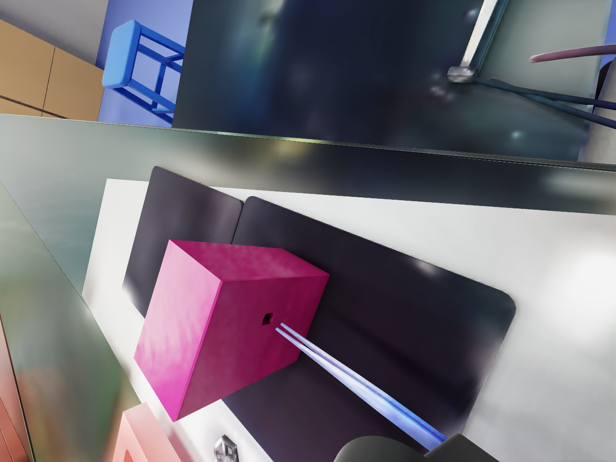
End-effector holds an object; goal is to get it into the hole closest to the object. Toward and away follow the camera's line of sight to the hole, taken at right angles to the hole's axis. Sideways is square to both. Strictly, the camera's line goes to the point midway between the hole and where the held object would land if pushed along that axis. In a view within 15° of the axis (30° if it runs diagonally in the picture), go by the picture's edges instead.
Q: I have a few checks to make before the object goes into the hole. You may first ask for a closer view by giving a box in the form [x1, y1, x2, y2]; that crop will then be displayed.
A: [210, 250, 330, 370]
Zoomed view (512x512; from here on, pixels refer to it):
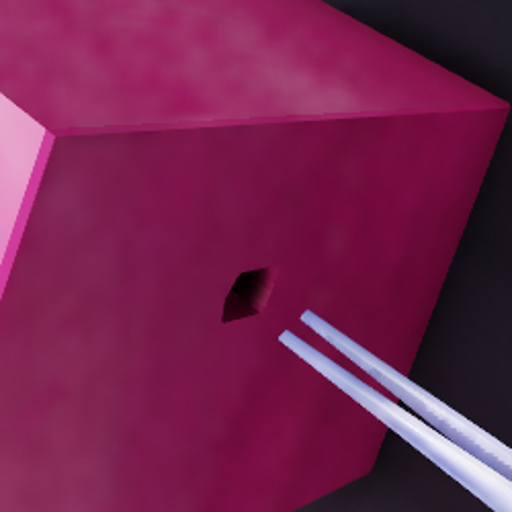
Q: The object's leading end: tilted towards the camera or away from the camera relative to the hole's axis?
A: Towards
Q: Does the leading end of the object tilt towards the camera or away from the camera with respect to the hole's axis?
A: Towards
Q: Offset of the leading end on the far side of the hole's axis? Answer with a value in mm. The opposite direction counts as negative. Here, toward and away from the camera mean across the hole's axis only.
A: -5
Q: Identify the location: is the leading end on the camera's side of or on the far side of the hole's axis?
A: Camera's side
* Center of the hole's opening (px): (249, 293)
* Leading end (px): (293, 324)
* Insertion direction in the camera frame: [-0.75, -0.34, 0.56]
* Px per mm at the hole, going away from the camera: 4.8
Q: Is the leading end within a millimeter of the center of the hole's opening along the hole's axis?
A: No
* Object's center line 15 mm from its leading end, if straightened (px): (403, 412)
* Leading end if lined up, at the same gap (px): (311, 343)
